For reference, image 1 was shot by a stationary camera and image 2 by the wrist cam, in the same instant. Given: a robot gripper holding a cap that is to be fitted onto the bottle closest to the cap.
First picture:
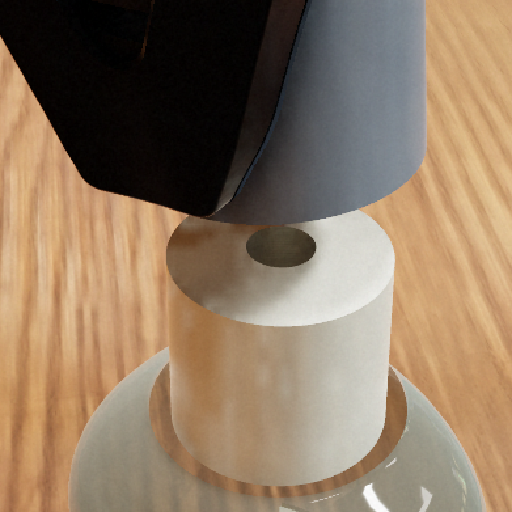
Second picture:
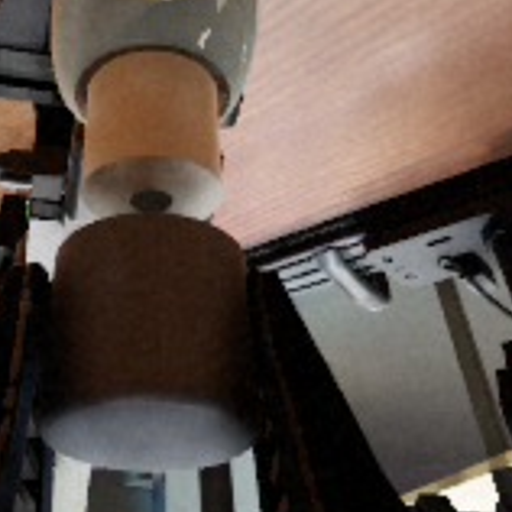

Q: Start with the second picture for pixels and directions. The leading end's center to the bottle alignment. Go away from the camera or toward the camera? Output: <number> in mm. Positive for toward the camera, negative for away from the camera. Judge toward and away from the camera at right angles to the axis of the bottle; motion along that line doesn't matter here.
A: -0.7
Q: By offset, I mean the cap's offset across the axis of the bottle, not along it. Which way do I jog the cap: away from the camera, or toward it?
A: away
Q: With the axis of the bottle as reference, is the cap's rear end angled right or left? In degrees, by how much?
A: 0°
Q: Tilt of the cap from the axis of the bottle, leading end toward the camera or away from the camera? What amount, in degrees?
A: Away, 5°
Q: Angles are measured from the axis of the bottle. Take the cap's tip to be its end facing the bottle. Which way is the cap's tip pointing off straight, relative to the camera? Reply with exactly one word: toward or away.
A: away
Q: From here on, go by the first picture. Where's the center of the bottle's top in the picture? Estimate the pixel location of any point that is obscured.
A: (281, 246)
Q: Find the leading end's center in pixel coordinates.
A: (276, 144)
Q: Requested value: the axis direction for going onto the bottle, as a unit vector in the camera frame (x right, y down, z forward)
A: [-0.06, 0.74, 0.67]
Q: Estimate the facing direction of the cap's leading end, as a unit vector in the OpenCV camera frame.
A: [0.01, 0.77, 0.63]
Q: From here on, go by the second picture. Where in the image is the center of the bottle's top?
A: (151, 200)
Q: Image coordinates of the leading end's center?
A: (150, 268)
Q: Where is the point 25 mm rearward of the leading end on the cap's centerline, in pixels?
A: (149, 430)
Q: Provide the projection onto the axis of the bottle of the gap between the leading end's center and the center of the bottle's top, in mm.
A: 13.4 mm
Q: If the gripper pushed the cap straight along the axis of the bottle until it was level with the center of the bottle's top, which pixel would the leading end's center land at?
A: (150, 199)
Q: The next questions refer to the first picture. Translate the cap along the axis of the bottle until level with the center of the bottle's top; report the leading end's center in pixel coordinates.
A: (275, 245)
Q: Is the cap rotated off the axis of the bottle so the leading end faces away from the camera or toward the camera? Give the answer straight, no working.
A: Toward
